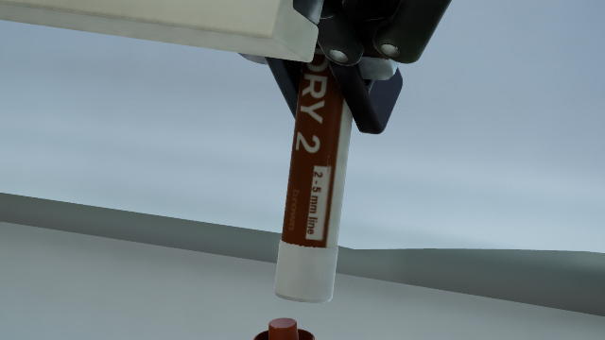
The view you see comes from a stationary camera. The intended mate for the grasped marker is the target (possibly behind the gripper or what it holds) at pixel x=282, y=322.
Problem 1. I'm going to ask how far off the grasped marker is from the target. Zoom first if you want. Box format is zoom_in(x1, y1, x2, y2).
zoom_in(200, 170, 370, 340)
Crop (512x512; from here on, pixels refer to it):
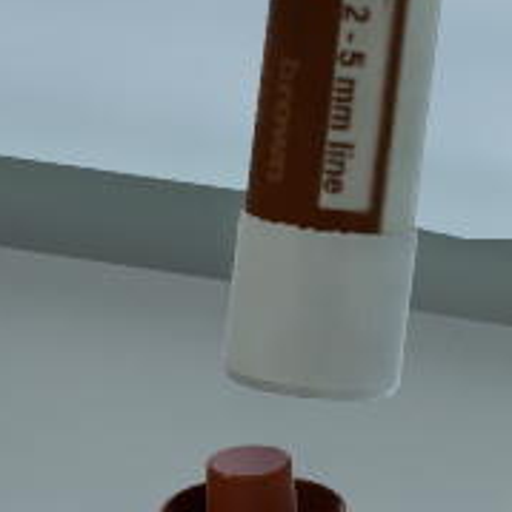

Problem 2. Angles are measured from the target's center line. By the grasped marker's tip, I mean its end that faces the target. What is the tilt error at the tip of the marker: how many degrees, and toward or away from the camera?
11.5° toward the camera

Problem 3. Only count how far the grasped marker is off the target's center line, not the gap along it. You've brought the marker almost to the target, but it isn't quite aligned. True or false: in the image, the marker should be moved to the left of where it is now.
True

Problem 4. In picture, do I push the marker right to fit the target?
No

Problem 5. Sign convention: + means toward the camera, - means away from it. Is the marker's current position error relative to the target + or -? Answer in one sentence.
The error is -.

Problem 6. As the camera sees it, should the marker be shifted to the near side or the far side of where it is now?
the near side

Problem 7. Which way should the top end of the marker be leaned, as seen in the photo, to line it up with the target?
Left

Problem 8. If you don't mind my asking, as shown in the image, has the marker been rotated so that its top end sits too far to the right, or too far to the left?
Its top end sits 9.4° too far to the right.

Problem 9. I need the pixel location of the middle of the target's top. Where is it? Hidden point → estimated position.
[248, 460]

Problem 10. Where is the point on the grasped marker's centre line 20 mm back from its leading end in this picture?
[332, 186]

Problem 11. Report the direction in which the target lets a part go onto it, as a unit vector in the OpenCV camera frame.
[0.05, 0.95, 0.32]

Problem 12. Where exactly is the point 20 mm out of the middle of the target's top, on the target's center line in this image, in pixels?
[237, 271]

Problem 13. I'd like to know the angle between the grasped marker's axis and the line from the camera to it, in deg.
79.7

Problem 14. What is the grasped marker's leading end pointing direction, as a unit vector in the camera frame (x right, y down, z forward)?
[-0.11, 0.99, 0.12]

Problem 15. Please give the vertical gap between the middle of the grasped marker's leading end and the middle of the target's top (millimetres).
5

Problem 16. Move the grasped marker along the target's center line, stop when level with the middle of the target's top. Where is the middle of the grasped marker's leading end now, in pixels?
[312, 426]

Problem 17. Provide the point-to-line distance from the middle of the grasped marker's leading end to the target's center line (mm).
10
